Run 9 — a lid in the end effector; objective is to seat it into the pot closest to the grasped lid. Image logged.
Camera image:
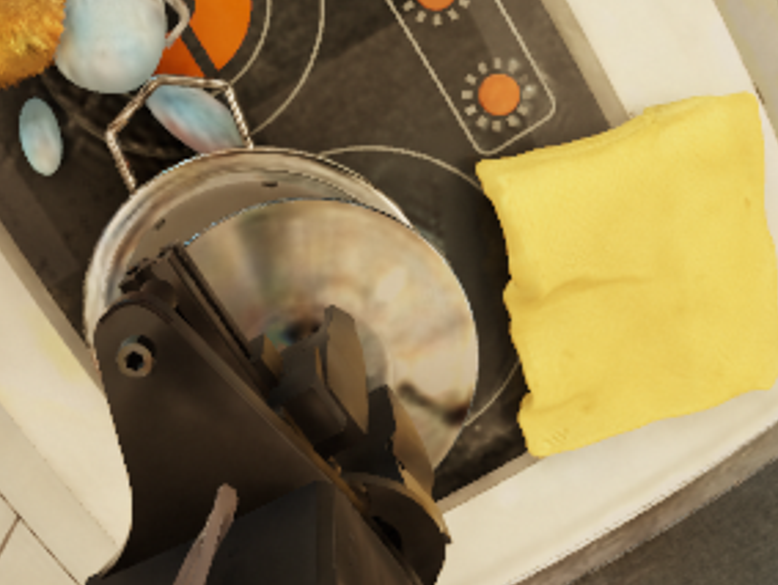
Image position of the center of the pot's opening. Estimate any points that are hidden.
(261, 328)
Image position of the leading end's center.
(306, 377)
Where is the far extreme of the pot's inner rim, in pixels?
(253, 462)
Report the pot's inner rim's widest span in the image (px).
311 px
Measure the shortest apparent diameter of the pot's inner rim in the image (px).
285 px
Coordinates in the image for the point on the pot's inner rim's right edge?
(418, 338)
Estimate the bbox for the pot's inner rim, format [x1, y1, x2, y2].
[106, 175, 417, 461]
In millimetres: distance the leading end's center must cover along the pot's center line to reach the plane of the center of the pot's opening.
46.9 mm
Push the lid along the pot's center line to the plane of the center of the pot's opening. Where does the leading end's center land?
(306, 304)
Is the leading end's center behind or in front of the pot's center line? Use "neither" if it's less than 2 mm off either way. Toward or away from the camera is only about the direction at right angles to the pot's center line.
In front
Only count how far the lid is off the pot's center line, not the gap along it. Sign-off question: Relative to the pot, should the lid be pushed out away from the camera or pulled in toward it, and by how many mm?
Out away from the camera, 8.2 mm
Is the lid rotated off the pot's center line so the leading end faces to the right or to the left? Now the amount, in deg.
Left, 10.5 degrees
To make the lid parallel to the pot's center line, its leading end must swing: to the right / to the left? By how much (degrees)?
Right, 10.5 degrees
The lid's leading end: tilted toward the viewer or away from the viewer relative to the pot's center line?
Away
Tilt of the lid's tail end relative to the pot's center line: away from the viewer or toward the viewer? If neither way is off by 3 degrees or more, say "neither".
Toward
